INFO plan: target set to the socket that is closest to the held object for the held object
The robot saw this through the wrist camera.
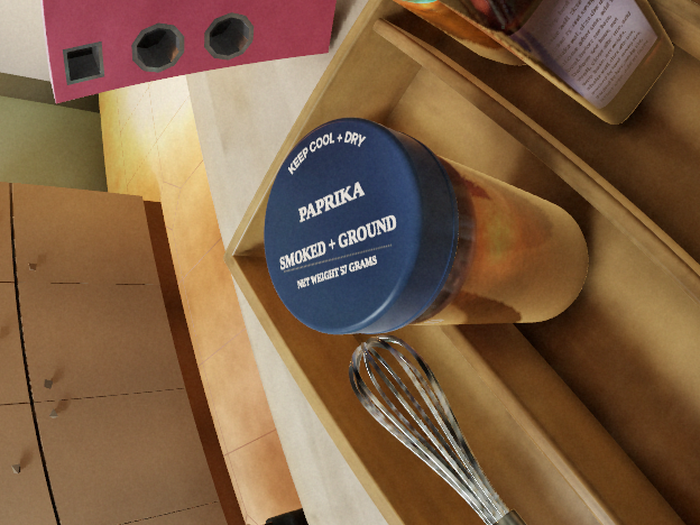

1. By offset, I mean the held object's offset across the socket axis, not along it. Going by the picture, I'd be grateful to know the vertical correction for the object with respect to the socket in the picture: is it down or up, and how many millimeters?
Down, 2 mm
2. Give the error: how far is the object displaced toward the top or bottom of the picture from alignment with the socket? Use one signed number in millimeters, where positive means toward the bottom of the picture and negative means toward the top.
-2 mm
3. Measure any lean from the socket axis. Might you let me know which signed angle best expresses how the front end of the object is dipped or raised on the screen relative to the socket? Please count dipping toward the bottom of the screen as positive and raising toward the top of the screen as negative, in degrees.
-4°
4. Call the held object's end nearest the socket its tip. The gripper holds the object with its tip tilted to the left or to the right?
The tip is tilted to the left.
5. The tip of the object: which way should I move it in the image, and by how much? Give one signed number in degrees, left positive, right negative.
-2°
